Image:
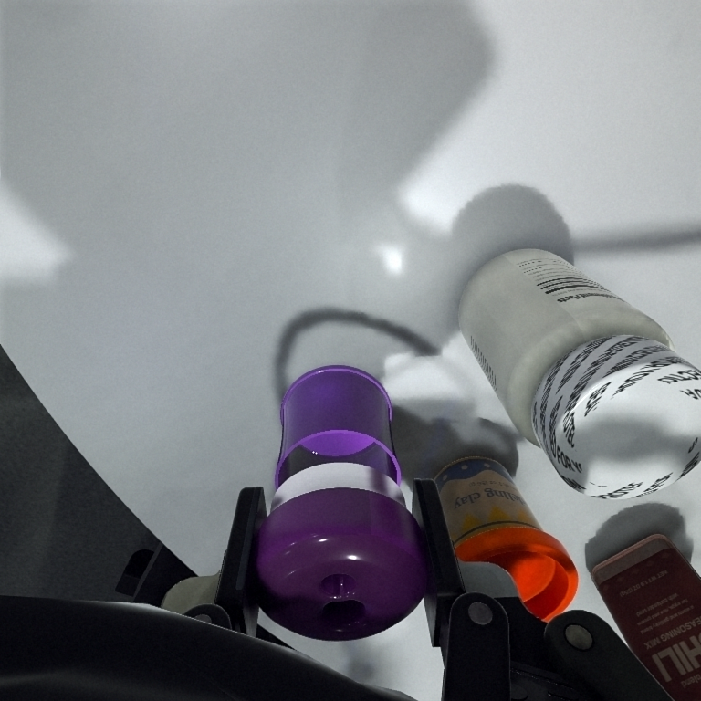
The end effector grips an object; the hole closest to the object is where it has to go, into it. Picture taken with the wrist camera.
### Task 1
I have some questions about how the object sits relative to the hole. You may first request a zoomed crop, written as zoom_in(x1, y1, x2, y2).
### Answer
zoom_in(160, 270, 520, 630)
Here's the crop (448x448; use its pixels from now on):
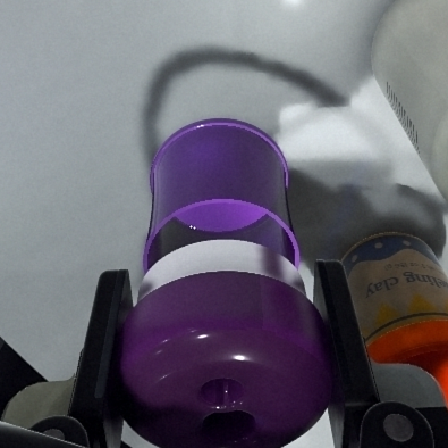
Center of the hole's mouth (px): (221, 263)
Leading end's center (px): (222, 301)
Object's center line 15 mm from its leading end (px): (223, 356)
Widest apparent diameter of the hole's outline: 147 px
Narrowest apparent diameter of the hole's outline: 114 px
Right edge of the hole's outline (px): (295, 260)
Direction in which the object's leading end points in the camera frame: [-0.04, -0.52, 0.85]
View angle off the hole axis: 41°
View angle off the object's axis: 50°
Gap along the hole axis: 23.1 mm
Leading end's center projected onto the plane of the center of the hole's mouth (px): (220, 237)
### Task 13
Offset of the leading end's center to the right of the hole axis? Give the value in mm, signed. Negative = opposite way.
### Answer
-0.1
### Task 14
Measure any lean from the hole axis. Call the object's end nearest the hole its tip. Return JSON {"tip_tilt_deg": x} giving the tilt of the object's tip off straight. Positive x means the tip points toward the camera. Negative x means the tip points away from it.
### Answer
{"tip_tilt_deg": 5}
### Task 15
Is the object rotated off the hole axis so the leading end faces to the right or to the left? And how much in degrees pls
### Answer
0°
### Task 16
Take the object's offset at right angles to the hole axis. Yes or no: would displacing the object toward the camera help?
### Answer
No
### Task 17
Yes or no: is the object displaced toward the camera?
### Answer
Yes
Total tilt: 5°
